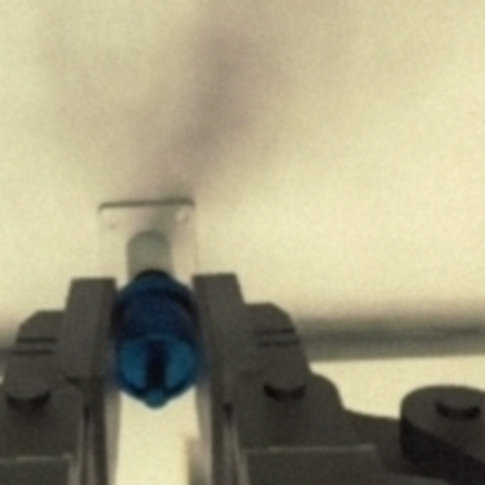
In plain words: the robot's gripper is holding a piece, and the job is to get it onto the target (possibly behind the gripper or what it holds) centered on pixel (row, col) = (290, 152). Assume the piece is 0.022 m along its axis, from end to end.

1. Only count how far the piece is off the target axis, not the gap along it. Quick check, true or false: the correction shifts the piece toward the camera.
True
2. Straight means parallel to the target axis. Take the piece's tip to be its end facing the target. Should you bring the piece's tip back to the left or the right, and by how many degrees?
The left, 2°
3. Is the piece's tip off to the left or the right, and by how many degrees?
The right, 2°
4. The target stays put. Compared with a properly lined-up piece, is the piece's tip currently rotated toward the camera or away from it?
The tip is rotated 9° toward the camera.
